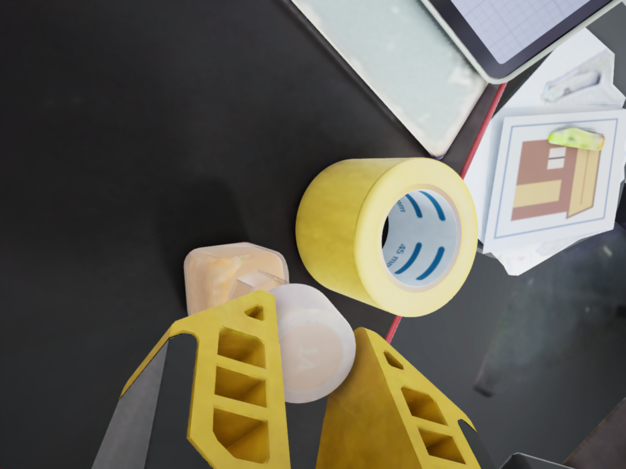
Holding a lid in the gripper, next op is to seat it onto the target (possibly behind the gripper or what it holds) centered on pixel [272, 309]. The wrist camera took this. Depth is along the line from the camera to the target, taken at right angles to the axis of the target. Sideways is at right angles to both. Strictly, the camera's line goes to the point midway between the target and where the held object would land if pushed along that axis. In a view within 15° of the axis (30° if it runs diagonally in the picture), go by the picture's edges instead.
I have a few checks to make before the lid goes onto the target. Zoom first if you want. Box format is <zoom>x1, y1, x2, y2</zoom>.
<zoom>170, 220, 400, 450</zoom>
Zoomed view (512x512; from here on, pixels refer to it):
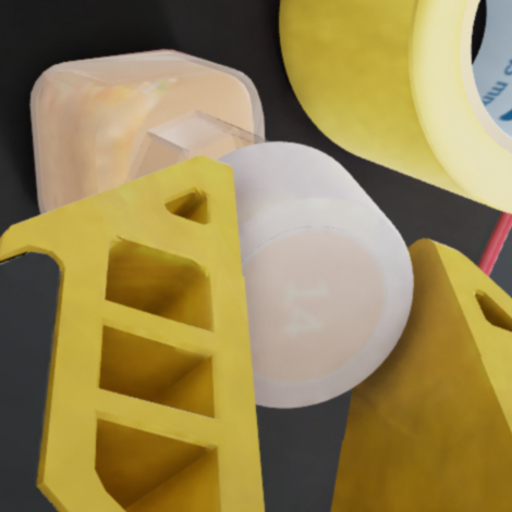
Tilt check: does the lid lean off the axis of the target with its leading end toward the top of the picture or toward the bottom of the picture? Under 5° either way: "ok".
Up
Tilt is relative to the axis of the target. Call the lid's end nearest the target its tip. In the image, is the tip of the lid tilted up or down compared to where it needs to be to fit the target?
up
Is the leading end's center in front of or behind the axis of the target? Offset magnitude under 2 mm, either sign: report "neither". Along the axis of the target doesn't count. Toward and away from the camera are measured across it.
In front
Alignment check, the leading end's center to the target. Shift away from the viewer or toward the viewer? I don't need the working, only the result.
Away
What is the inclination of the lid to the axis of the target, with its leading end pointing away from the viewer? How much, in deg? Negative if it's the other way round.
6
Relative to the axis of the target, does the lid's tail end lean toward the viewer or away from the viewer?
Toward
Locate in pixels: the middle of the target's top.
(228, 198)
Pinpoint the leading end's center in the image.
(266, 240)
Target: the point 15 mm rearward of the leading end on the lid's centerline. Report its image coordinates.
(298, 293)
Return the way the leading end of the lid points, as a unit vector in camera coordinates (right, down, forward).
[-0.30, -0.26, 0.92]
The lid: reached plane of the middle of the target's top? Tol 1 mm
No
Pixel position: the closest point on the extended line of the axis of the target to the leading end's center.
(313, 244)
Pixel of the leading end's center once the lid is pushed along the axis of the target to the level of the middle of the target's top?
(185, 194)
